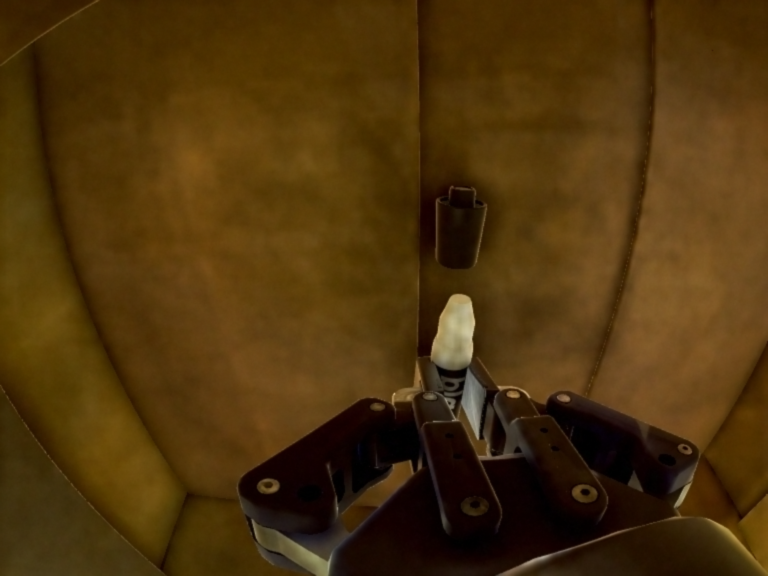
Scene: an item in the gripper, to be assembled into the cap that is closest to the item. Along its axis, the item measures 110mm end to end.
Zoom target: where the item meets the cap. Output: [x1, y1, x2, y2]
[380, 200, 560, 380]
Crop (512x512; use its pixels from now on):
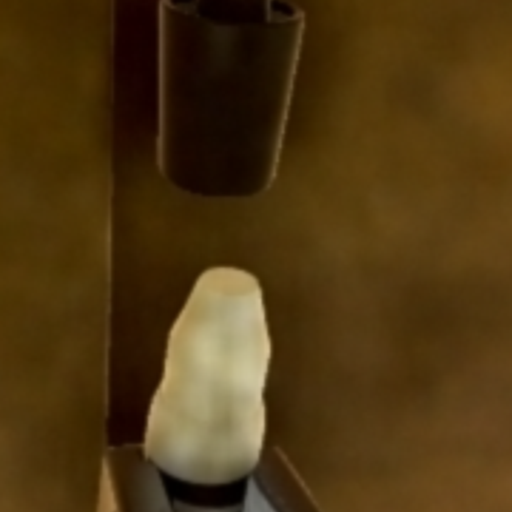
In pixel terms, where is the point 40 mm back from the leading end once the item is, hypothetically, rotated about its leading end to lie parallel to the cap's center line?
(196, 504)
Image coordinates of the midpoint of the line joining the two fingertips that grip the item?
(187, 498)
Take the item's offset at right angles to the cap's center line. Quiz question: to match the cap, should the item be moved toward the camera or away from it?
Away from it
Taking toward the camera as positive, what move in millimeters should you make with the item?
-1.8 mm
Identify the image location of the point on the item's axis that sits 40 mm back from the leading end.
(191, 505)
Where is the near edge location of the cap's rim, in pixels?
(213, 194)
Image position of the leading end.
(229, 281)
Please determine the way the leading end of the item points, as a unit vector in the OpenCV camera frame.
[0.04, -0.89, -0.46]
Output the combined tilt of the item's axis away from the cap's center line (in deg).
1 degree
